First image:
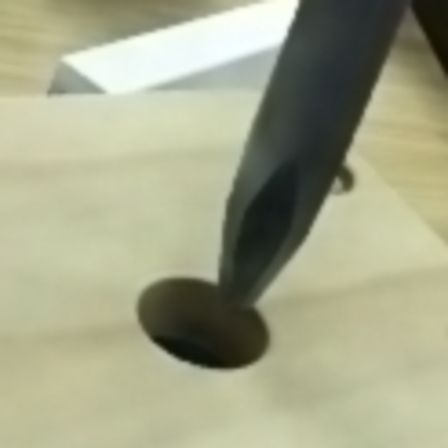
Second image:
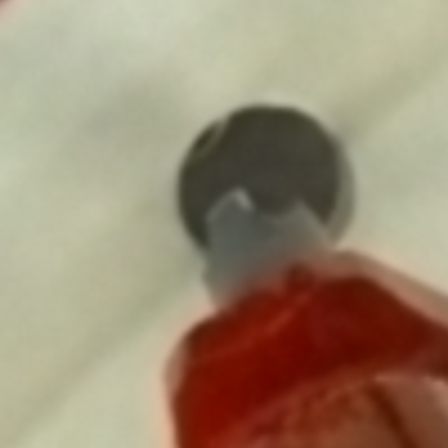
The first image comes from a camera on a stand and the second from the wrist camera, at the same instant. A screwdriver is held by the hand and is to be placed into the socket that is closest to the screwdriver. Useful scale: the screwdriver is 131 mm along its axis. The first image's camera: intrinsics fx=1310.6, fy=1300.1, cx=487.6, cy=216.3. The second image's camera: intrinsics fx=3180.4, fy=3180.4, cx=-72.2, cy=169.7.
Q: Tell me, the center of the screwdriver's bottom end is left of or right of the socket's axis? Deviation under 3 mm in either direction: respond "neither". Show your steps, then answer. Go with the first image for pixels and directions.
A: Leading end at [234, 300], socket at [204, 321]
Gap along the axis ≈ 3.0 mm
Pushed straight in, it lands at [225, 321]
Its miss has a component of 19.1 px right
Scale that way ≈ 9.21 px/mm
Offset = 19.1 / 9.21 = 2.1 mm
Answer: neither

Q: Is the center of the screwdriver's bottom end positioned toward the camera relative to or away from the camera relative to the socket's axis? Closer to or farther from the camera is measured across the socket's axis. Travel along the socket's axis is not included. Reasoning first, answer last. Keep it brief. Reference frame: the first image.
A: Leading end at [234, 300], socket at [204, 321]
Gap along the axis ≈ 3.0 mm
Pushed straight in, it lands at [225, 321]
Its miss has a component of 8.1 px away from the camera
Scale that way ≈ 5.57 px/mm
Offset = 8.1 / 5.57 = 1.5 mm
Answer: away

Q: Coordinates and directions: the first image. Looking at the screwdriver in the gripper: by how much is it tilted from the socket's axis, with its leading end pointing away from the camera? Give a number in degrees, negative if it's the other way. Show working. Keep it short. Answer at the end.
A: If it were straight, the screwdriver would be seen about 54° from end-on
It's seen about 62° from end-on
Its rear end leans 62 - 54 = 8° away from the camera, so its leading end points toward the camera
Answer: -8
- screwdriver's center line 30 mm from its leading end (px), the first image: [332, 57]
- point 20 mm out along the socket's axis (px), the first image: [267, 178]
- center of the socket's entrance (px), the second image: [266, 192]
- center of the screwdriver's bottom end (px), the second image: [244, 212]
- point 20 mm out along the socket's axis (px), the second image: [294, 222]
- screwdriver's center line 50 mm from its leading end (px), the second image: [331, 413]
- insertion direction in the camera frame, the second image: [0.00, -0.11, 0.99]
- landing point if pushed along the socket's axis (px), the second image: [240, 207]
